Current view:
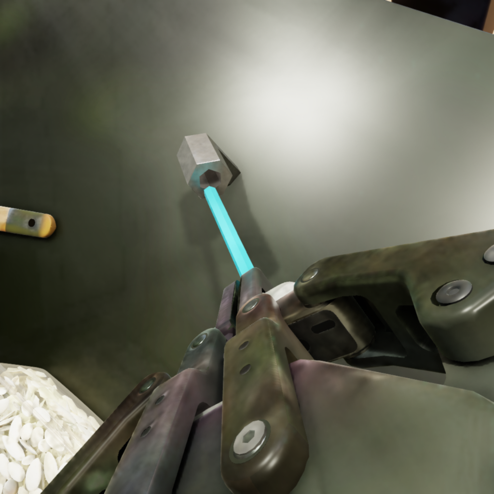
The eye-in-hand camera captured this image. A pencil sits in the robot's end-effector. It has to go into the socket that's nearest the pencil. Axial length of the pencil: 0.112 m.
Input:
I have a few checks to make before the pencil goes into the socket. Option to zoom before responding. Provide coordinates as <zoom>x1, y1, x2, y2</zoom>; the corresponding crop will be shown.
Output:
<zoom>140, 130, 240, 230</zoom>
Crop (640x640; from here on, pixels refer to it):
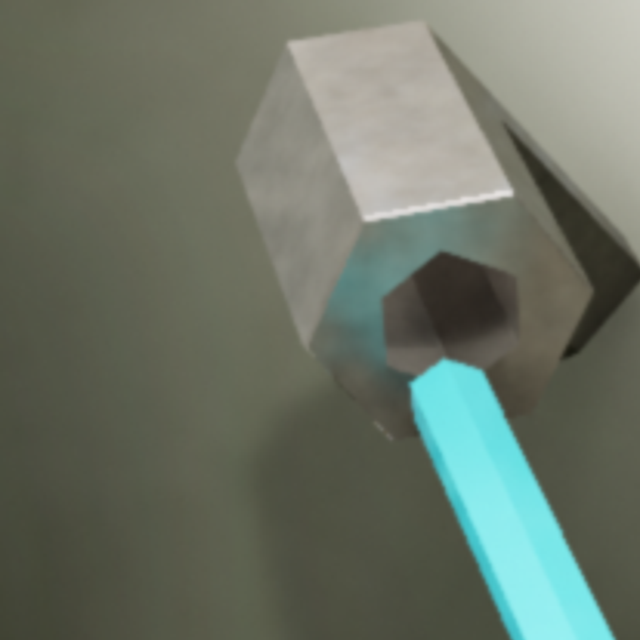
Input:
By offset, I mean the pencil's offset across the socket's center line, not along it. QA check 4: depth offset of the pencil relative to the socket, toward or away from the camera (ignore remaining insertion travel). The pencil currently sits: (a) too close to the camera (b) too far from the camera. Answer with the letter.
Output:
b
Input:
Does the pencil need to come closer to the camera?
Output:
Yes.
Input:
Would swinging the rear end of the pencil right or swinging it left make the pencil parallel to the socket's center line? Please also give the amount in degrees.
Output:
0 degrees
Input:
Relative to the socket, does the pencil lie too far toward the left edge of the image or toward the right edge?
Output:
It lies too far toward the left edge.
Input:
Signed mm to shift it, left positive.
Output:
-2.8 mm
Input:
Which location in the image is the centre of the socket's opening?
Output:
(451, 321)
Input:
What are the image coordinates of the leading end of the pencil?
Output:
(448, 395)
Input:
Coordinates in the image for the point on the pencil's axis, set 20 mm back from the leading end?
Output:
(502, 520)
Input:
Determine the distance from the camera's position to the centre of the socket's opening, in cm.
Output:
23.2 cm
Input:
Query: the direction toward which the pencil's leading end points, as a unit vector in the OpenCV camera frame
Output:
[-0.28, -0.61, 0.74]
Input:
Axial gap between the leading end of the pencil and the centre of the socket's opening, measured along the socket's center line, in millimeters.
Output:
3.4 mm
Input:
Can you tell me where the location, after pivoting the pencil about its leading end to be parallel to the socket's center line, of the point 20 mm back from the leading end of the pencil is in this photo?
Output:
(504, 523)
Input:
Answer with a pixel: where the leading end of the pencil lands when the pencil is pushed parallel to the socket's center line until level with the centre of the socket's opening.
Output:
(439, 374)
